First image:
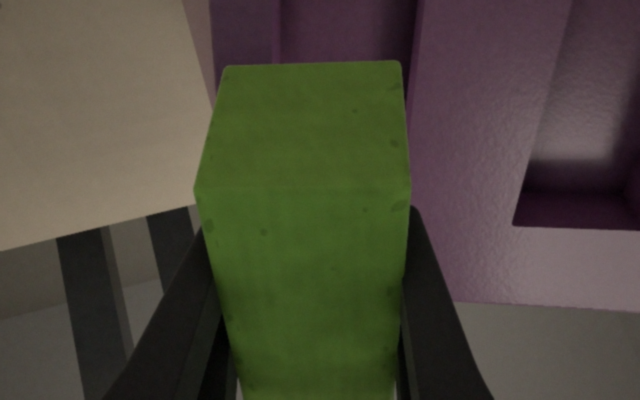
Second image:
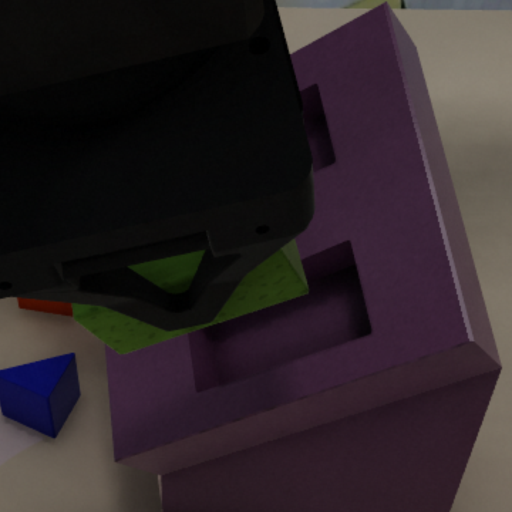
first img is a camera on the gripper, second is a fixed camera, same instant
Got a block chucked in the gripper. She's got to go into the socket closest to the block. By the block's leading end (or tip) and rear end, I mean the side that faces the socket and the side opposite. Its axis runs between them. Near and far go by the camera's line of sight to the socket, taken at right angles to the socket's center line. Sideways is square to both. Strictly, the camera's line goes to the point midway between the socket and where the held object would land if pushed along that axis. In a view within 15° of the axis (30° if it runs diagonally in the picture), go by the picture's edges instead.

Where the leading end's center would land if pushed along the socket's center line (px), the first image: (328, 102)
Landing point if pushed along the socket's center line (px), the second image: (271, 328)
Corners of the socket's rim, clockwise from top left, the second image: (184, 308), (352, 238), (372, 333), (195, 396)
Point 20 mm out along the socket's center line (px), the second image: (240, 300)
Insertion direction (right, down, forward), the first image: [0.06, -0.57, 0.82]
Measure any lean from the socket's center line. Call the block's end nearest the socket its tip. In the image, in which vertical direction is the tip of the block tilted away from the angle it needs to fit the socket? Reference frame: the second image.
Down
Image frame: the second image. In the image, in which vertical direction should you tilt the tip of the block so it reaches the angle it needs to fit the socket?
Up
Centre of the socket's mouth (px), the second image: (271, 320)
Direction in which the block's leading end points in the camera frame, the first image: [0.04, -0.72, 0.70]
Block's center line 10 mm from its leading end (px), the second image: (190, 271)
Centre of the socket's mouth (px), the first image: (340, 104)
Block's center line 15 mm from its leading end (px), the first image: (313, 261)
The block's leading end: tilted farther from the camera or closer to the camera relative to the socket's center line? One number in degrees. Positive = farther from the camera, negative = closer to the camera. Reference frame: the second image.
6
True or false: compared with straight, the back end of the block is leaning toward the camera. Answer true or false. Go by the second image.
true
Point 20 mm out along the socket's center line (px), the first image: (337, 145)
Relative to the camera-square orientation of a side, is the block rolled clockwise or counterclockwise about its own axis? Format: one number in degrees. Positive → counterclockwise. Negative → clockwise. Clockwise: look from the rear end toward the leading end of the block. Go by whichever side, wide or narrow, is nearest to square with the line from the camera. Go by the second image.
-27
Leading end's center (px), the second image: (203, 286)
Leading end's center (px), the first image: (317, 198)
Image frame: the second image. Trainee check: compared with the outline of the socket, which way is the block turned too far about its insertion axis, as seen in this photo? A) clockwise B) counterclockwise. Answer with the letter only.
B
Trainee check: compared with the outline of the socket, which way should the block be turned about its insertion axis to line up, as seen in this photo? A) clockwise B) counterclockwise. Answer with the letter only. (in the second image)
A
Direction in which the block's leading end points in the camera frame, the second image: [0.38, 0.33, 0.86]
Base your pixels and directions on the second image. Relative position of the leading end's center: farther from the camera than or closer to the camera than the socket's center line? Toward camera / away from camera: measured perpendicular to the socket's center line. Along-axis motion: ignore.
Closer
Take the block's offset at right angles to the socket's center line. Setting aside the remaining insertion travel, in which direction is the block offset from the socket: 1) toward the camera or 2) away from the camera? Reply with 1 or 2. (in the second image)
1
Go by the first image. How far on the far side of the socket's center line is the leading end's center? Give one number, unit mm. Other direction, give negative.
-0.2
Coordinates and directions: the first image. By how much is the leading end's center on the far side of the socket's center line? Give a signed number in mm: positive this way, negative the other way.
-0.2
